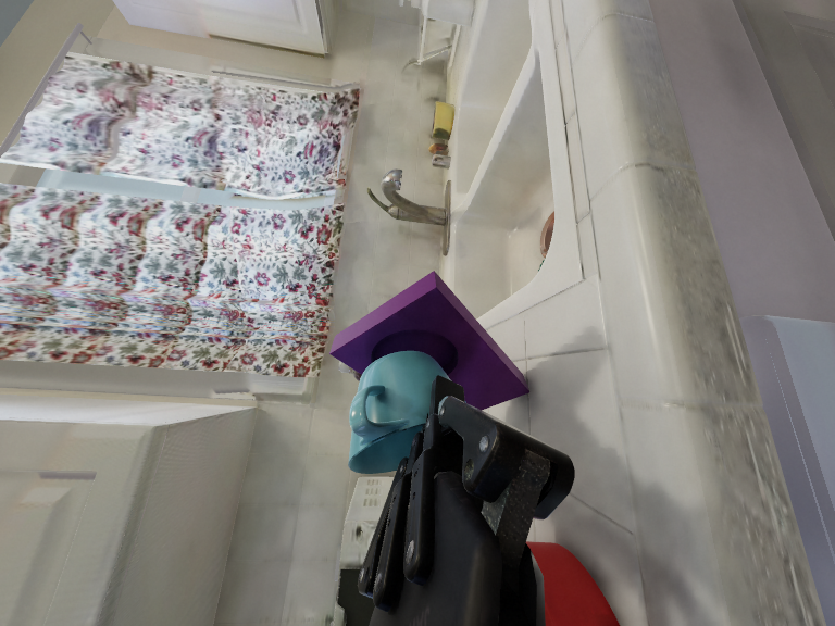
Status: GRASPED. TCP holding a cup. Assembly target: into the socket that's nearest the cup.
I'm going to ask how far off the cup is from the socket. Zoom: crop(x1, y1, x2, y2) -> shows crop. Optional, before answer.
crop(280, 300, 490, 510)
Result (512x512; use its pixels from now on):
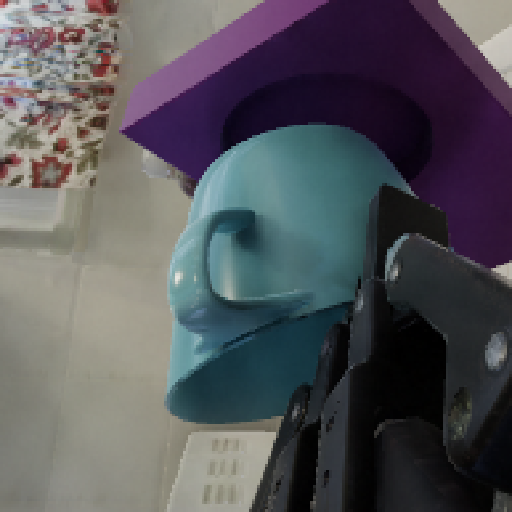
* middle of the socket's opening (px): x=327, y=147
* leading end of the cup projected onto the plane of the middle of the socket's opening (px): x=289, y=148
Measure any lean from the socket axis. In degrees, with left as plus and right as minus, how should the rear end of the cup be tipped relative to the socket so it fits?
+14.1°
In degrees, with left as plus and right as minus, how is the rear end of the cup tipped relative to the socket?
-14.1°
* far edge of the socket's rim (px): x=324, y=208
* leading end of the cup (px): x=288, y=174
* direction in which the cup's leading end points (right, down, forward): [-0.26, -0.72, 0.65]
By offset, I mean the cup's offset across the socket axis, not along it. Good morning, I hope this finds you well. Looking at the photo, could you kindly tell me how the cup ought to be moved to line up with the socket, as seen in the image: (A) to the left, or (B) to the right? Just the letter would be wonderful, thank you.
B
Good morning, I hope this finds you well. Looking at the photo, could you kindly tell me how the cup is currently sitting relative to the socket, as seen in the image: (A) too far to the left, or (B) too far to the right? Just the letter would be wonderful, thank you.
A
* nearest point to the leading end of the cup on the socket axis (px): x=328, y=172
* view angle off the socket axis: 51.5°
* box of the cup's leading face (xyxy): [197, 121, 373, 219]
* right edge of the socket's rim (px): x=433, y=148
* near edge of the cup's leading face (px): x=289, y=122
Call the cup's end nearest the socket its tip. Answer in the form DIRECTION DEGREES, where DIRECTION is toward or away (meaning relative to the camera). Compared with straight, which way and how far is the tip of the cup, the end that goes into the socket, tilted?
toward 6.6
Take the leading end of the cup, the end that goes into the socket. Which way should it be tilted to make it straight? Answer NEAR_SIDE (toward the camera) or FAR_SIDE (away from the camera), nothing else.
FAR_SIDE
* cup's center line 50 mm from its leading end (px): x=322, y=312
